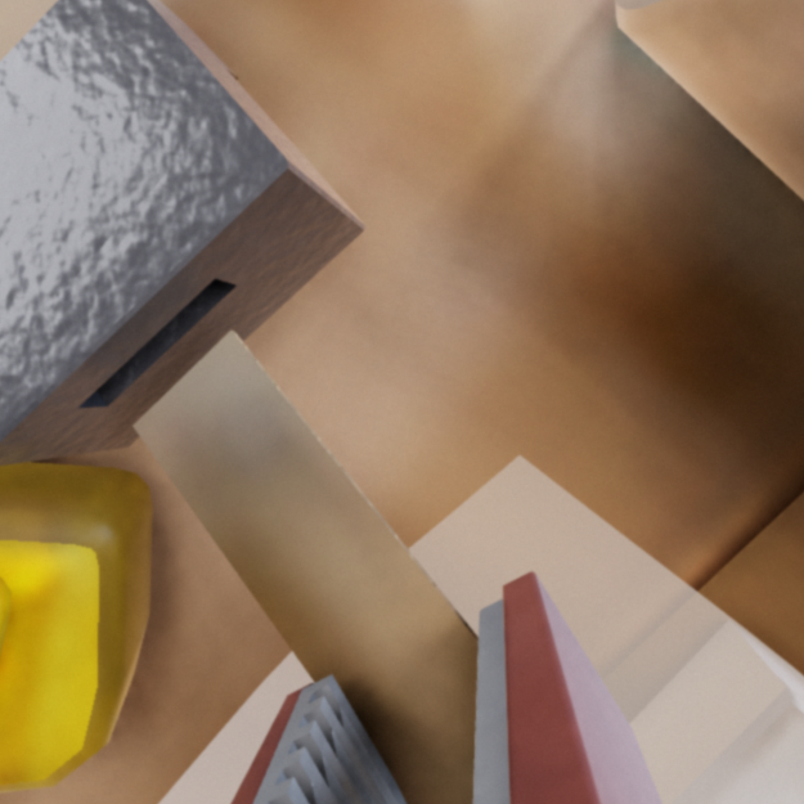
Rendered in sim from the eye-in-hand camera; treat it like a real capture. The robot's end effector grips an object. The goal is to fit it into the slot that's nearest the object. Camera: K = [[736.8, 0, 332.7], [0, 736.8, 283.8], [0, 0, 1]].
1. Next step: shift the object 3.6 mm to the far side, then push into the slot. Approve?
Not yet. That move goes the wrong way. Turn the object 2 degrees clockwise, as seen from its back end. Move the object 3.6 mm to the near side. Then slide it straight in.
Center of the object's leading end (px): (182, 378)
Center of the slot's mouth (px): (158, 345)
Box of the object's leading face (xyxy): [132, 330, 234, 425]
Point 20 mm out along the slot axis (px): (254, 477)
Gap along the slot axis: 4.1 mm
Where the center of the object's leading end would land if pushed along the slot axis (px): (164, 354)
